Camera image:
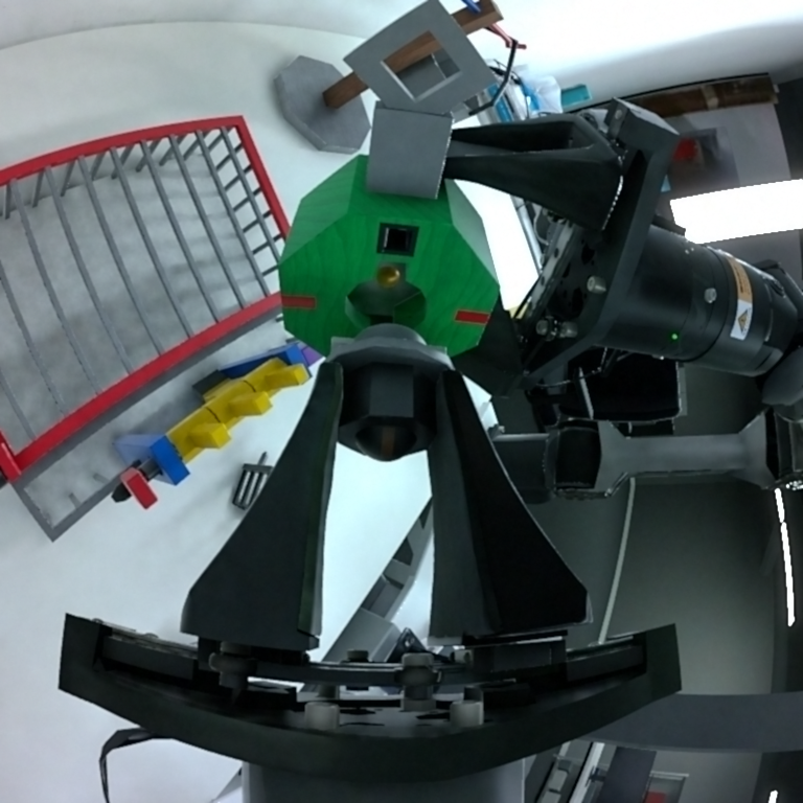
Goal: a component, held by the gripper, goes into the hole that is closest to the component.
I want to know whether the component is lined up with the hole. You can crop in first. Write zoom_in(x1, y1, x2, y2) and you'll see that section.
zoom_in(260, 170, 590, 500)
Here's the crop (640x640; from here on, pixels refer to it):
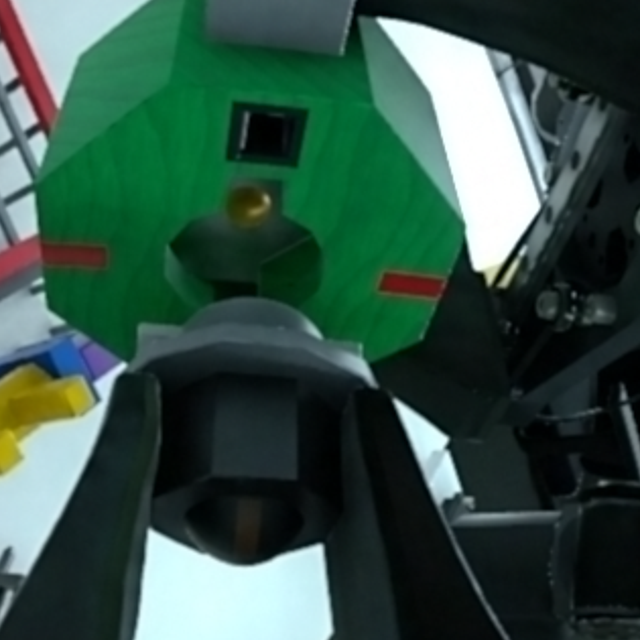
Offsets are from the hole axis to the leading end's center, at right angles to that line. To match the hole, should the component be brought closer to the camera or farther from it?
Closer
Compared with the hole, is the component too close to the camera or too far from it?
Too far
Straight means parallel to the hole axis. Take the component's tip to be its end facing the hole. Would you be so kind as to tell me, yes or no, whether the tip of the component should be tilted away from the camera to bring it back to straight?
Yes
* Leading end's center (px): (249, 340)
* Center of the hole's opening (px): (245, 266)
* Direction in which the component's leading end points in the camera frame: [0.01, -0.86, 0.50]
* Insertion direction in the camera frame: [0.00, -0.84, 0.54]
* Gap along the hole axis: 8.6 mm
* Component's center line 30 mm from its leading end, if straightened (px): (246, 506)
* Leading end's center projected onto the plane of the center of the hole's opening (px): (250, 301)
